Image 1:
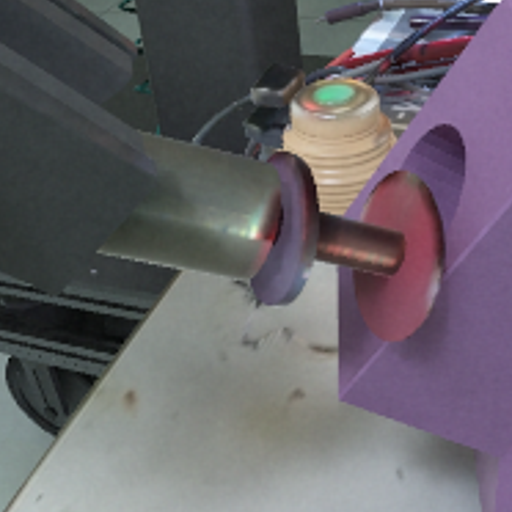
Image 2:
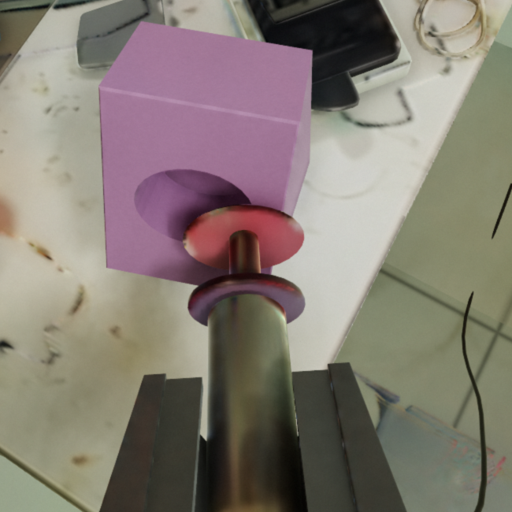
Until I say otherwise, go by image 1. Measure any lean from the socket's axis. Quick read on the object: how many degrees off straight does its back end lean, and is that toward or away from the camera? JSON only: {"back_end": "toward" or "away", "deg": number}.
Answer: {"back_end": "toward", "deg": 8}
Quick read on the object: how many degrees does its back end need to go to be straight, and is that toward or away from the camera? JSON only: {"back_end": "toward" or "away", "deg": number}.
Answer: {"back_end": "away", "deg": 8}
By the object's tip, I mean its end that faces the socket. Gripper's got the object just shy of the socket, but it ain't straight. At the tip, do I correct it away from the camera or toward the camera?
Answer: Toward
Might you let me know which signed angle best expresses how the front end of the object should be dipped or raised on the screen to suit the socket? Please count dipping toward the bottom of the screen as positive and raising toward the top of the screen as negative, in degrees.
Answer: +9°
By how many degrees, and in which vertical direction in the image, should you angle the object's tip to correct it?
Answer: 9° down
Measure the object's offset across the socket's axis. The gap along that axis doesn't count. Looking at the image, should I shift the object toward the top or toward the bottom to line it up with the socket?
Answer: Shift it toward the top of the image.
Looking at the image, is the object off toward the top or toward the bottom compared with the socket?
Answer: It's off toward the bottom of the image.
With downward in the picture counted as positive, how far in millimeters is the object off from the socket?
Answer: +11.0 mm
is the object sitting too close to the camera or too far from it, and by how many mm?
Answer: too close to the camera, 11.0 mm
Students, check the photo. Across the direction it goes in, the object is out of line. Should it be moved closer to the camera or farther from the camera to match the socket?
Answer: Farther
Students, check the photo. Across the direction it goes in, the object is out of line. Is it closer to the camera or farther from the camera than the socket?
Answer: Closer
